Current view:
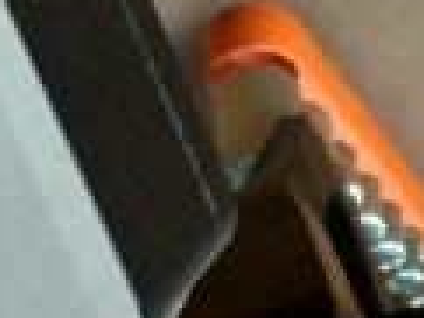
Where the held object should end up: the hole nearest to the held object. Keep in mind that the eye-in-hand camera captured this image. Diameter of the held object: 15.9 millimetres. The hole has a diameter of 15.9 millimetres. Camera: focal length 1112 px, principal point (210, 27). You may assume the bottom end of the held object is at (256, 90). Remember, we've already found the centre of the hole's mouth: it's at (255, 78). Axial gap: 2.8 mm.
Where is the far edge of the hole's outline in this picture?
(257, 105)
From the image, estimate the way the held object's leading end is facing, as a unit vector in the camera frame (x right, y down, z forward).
[-0.05, -0.72, 0.70]
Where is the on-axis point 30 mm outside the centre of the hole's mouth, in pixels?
(267, 217)
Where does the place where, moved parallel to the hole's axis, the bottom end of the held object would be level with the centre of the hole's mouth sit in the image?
(255, 78)
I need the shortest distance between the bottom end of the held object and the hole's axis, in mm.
0.0 mm
